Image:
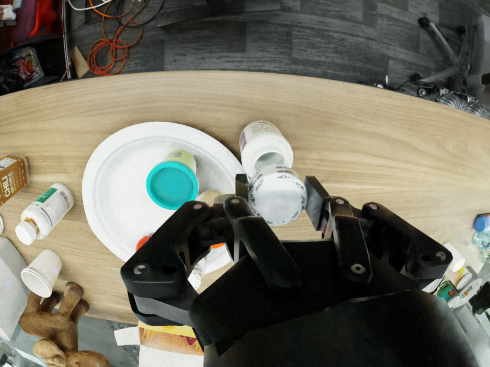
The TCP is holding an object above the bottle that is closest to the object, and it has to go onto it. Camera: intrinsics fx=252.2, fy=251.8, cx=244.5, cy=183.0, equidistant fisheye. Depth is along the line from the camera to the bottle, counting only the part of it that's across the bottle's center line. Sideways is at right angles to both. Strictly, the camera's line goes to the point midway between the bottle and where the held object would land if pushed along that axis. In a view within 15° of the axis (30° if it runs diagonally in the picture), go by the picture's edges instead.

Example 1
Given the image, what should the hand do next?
Shift the object 0.0036 m right and 0.0016 m towards the camera. Then slide it straight on.
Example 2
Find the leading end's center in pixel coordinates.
(274, 189)
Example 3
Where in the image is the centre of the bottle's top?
(271, 168)
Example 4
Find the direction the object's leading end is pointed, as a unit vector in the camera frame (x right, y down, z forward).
[-0.05, -0.41, 0.91]
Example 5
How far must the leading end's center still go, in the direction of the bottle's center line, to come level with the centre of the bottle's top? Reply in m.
0.0304 m
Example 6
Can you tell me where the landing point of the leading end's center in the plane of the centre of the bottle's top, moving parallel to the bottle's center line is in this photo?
(268, 171)
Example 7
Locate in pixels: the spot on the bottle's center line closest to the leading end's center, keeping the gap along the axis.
(278, 185)
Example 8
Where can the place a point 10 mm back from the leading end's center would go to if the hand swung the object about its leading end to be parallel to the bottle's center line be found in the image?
(276, 196)
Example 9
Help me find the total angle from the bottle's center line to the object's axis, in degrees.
1.7
